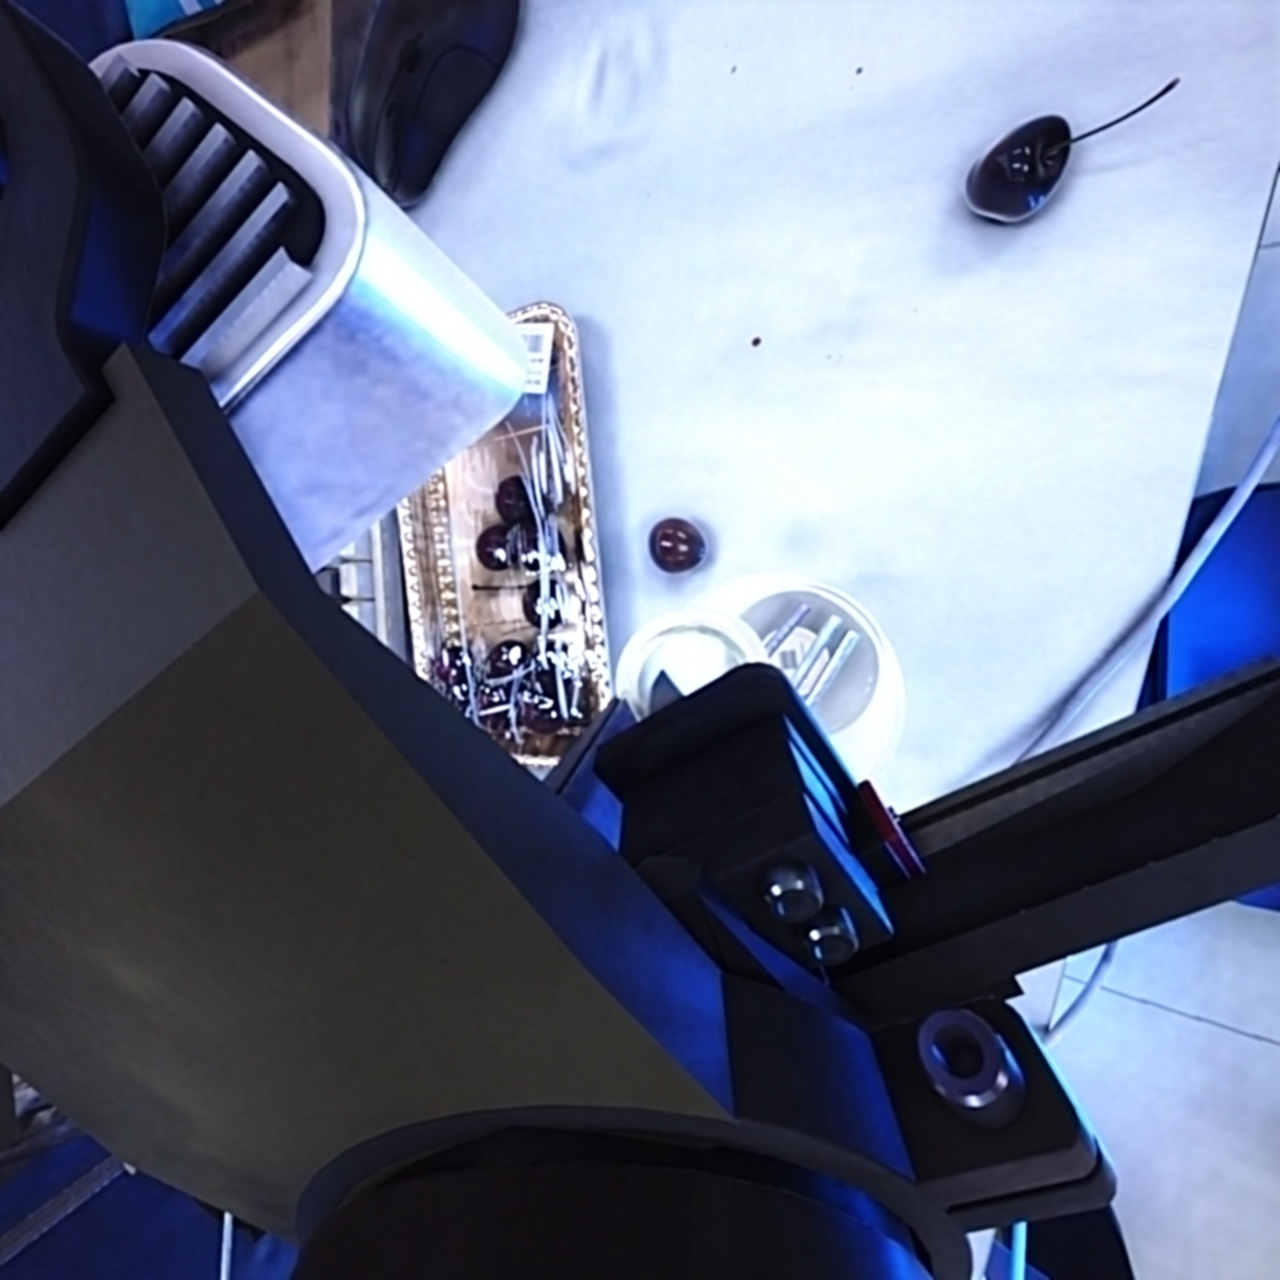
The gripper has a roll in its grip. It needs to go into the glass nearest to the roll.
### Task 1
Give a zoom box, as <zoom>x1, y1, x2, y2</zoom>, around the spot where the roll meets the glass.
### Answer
<zoom>440, 460, 950, 970</zoom>
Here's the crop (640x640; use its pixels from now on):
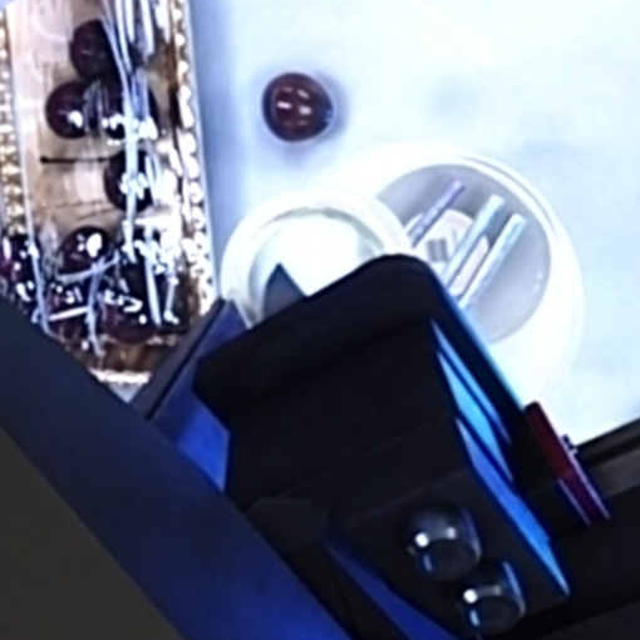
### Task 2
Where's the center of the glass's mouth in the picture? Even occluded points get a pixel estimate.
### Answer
(403, 299)
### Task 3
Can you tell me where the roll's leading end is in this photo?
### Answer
(325, 271)
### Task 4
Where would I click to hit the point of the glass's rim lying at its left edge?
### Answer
(267, 287)
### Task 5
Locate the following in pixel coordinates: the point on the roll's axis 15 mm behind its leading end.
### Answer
(316, 284)
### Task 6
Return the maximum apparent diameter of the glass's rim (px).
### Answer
304 px
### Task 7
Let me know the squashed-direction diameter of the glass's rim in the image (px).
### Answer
283 px
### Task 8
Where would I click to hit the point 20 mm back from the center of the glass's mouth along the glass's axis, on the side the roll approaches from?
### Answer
(385, 316)
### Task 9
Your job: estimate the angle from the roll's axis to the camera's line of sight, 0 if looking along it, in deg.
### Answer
13°
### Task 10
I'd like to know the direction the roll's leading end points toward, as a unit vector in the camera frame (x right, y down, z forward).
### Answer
[0.24, -0.12, 0.96]
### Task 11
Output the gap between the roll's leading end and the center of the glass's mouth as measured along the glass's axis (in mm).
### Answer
16 mm
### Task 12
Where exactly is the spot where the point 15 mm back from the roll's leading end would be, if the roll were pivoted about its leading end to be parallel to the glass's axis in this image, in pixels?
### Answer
(303, 282)
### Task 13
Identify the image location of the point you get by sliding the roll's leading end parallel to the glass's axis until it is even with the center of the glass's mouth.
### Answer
(345, 261)
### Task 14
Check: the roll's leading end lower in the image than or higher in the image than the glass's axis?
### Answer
higher
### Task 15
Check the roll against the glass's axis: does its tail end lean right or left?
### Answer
right
